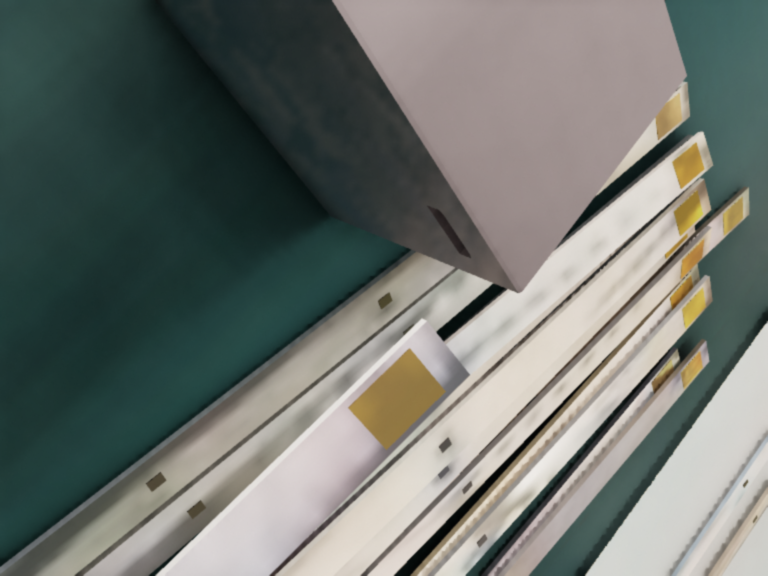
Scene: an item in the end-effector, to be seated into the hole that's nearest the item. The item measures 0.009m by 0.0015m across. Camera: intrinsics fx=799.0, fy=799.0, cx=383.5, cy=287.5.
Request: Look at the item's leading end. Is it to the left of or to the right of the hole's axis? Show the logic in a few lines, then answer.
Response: Leading end at (446, 347), hole at (450, 232)
Gap along the axis ≈ 13.9 mm
Pushed straight in, it lands at (516, 256)
Its miss has a component of 66.3 px to the right
Scale that way ≈ 8.08 px/mm
Offset = 66.3 / 8.08 = 8.2 mm
So: right
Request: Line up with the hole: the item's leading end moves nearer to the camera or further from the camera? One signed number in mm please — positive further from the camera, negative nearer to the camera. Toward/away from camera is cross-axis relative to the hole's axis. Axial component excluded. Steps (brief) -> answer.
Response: Leading end at (446, 347), hole at (450, 232)
Gap along the axis ≈ 13.9 mm
Pushed straight in, it lands at (516, 256)
Its miss has a component of 21.8 px nearer to the camera
Scale that way ≈ 2.71 px/mm
Offset = 21.8 / 2.71 = 8.0 mm
So: +8.0
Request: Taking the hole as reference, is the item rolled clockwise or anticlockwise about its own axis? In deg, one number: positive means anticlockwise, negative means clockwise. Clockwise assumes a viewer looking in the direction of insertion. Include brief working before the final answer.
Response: Across its leading end, its midline runs from (424, 319) to (467, 373)
Matched to the hole, that would run from (430, 323) to (461, 368)
So it's rolled about 18° anticlockwise
So: +18
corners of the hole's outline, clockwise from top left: (426, 205), (440, 210), (473, 259), (459, 253)
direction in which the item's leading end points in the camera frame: [0.72, -0.68, 0.17]
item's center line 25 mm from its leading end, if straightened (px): (307, 525)
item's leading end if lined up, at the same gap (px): (384, 315)
